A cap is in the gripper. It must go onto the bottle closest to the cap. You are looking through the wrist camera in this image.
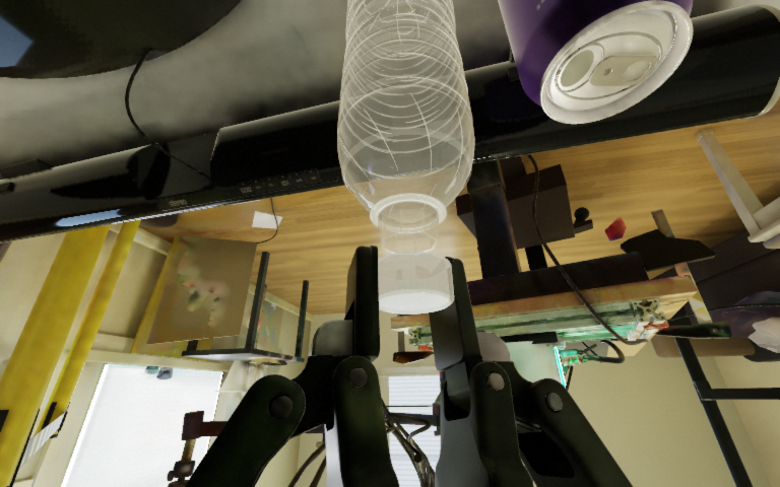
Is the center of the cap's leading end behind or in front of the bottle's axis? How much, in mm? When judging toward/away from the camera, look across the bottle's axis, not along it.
in front, 7 mm

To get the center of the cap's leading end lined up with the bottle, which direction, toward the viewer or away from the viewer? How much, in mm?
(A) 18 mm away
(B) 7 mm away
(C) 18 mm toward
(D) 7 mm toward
B
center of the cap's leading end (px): [410, 268]

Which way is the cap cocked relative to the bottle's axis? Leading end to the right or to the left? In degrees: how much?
0 degrees

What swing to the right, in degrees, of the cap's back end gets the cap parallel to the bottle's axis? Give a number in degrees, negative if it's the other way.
0
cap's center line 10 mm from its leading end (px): [411, 294]

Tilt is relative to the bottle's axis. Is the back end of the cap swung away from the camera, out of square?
No

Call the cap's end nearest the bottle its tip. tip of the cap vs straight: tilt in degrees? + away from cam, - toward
+2°
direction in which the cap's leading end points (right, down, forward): [-0.01, -0.89, 0.45]
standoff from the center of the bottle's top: 13 mm
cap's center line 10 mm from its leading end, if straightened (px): [411, 295]
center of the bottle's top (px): [408, 244]
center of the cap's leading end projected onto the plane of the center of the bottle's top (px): [409, 236]
